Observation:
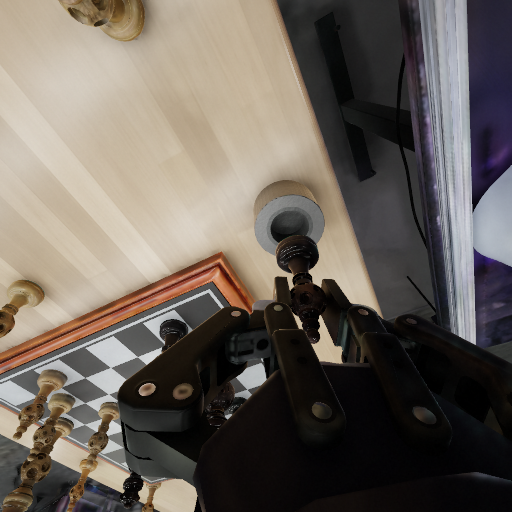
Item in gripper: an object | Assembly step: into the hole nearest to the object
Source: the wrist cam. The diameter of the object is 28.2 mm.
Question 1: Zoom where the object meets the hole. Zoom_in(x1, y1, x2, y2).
zoom_in(180, 150, 390, 360)
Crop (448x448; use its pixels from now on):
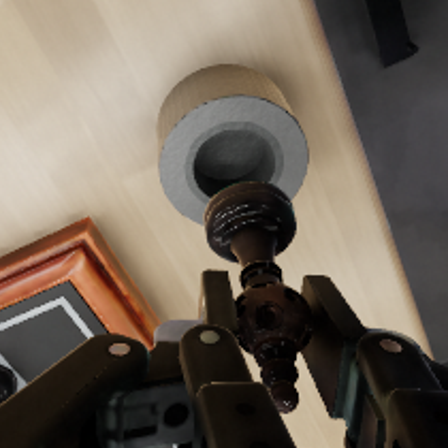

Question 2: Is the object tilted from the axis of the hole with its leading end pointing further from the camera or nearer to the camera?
nearer

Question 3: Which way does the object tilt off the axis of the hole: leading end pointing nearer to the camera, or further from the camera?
nearer

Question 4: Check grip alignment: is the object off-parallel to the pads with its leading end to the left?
yes

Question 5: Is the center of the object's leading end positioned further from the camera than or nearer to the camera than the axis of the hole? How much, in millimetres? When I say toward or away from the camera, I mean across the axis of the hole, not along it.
2.1 mm nearer

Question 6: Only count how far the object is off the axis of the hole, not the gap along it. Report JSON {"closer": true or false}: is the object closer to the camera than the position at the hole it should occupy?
{"closer": true}

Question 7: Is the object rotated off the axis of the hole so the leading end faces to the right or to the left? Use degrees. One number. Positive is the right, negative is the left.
3

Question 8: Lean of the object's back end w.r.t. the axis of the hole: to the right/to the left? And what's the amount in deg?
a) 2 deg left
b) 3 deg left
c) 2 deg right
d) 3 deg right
b
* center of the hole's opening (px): (233, 167)
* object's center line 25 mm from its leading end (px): (259, 271)
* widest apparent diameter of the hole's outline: 84 px
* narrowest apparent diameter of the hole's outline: 72 px
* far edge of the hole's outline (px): (243, 201)
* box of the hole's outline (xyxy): [192, 129, 275, 203]
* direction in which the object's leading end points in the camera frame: [-0.03, -0.67, 0.74]
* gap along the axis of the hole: 36.2 mm
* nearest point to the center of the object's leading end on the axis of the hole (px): (249, 219)
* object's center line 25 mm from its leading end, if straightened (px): (261, 260)
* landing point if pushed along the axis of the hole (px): (232, 162)
